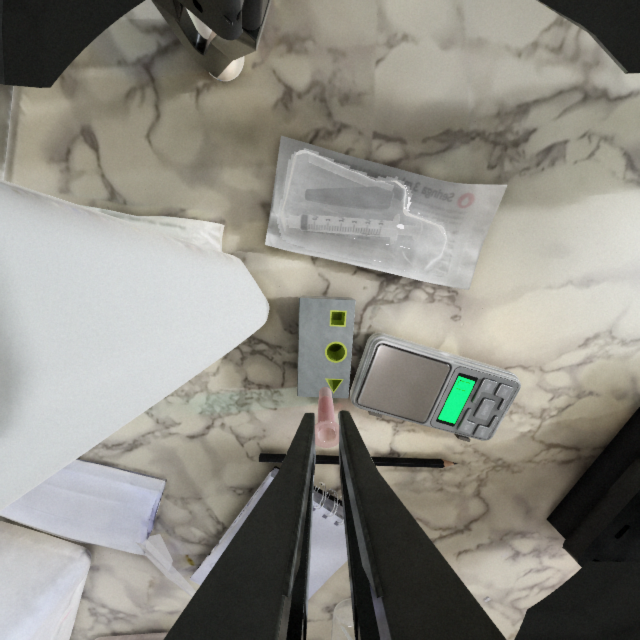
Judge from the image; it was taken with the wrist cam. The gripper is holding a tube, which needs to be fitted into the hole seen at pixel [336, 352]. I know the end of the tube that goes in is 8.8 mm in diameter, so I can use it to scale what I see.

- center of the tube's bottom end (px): (325, 392)
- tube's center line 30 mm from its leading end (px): (326, 430)
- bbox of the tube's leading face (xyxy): [319, 387, 331, 397]
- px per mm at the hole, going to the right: 1.5
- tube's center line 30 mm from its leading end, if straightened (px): (326, 427)
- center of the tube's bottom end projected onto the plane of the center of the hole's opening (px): (324, 380)

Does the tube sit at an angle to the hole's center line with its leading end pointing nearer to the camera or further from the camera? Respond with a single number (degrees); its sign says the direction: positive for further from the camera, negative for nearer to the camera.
-4

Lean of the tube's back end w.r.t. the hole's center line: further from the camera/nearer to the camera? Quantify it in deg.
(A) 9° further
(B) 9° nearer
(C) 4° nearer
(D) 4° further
D

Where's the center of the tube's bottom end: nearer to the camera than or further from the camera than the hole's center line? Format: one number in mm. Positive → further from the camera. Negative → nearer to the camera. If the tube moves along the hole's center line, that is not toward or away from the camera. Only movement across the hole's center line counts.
20

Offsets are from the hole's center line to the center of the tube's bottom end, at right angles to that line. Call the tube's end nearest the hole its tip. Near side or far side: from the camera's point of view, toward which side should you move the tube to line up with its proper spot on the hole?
Near side
